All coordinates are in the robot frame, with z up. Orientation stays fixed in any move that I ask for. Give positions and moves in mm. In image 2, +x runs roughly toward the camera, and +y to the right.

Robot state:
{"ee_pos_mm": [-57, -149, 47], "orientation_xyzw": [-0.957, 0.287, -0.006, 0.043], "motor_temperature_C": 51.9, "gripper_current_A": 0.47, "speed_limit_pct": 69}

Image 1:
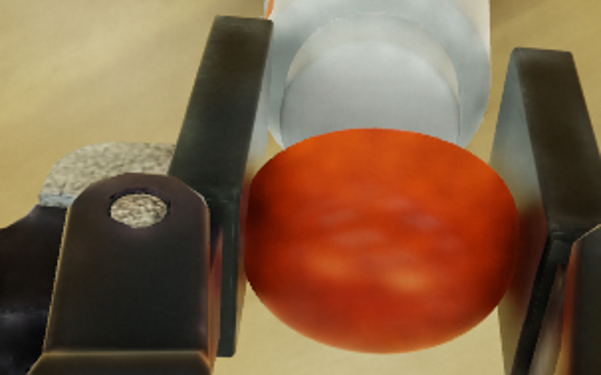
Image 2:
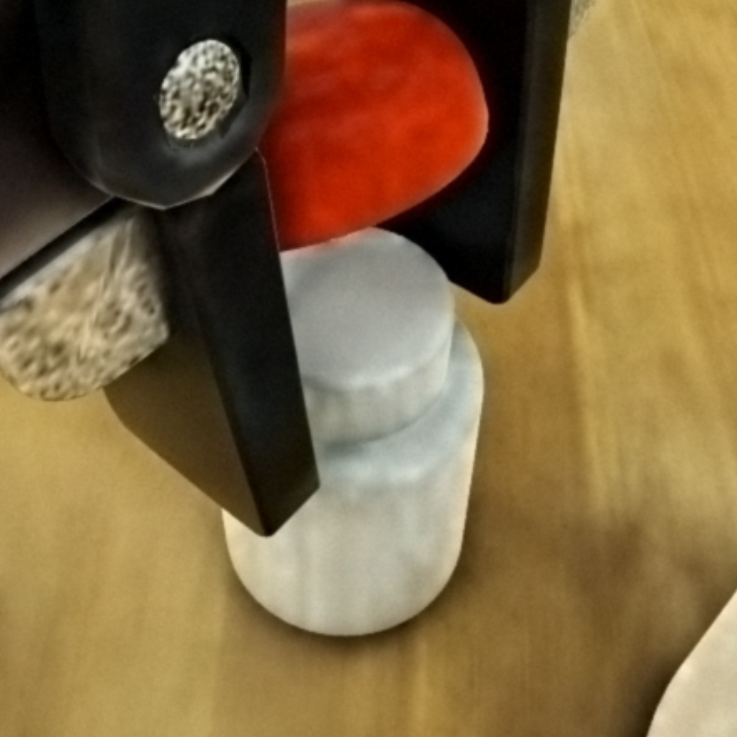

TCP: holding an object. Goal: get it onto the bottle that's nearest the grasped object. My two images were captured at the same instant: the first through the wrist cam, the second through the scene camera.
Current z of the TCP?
47 mm

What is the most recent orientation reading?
[-0.957, 0.287, -0.006, 0.043]
